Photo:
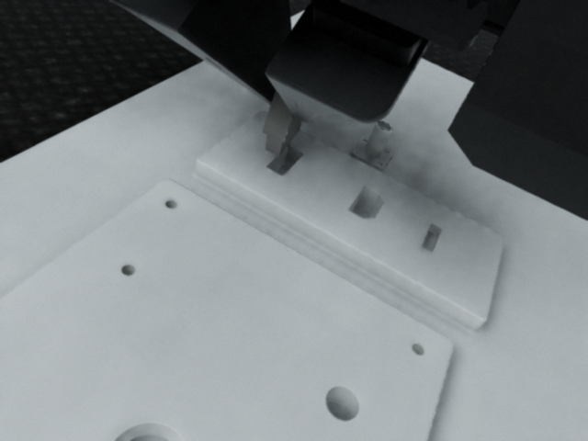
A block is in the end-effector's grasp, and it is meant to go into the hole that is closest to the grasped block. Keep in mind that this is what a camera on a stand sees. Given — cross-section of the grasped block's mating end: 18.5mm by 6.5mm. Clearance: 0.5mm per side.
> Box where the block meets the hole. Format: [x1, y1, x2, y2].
[210, 70, 340, 200]
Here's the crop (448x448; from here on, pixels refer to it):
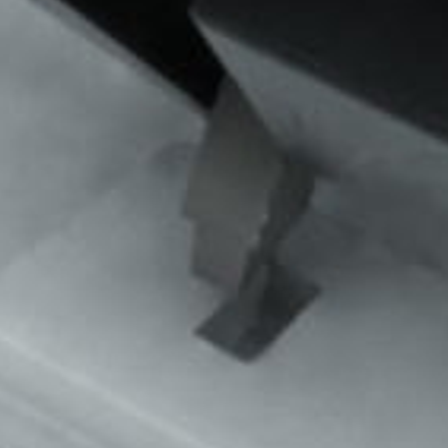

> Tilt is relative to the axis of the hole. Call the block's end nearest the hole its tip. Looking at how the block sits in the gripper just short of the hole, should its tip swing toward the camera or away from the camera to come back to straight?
Its tip should swing 11° toward the camera.

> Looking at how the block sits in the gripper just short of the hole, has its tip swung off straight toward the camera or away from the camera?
Its tip has swung 11° away from the camera.

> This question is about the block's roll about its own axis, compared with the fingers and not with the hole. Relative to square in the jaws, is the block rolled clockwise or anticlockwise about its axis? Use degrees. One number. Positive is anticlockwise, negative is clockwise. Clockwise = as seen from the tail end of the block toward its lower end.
2

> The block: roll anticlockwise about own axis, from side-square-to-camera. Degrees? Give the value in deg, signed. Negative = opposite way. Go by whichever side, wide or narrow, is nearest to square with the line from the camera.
-20

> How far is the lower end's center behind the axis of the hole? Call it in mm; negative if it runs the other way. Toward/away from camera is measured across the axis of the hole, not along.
5.3

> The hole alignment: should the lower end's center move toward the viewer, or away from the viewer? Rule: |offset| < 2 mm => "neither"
Toward

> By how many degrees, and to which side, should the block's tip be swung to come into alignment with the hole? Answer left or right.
4 degrees, left

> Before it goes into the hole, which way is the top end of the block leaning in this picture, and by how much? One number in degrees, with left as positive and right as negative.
4°

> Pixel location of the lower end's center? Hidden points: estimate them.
(251, 237)

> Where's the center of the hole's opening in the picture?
(261, 309)

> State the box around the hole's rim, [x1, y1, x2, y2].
[192, 259, 325, 363]

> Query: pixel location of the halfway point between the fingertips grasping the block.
(282, 120)

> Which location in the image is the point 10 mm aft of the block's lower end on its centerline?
(263, 174)

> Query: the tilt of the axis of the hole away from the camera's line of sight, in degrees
54

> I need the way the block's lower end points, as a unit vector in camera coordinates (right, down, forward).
[-0.15, 0.57, 0.80]

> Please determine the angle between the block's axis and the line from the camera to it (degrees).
46

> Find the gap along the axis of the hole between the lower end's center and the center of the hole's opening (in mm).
5.6

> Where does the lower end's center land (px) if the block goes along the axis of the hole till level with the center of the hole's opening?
(240, 276)
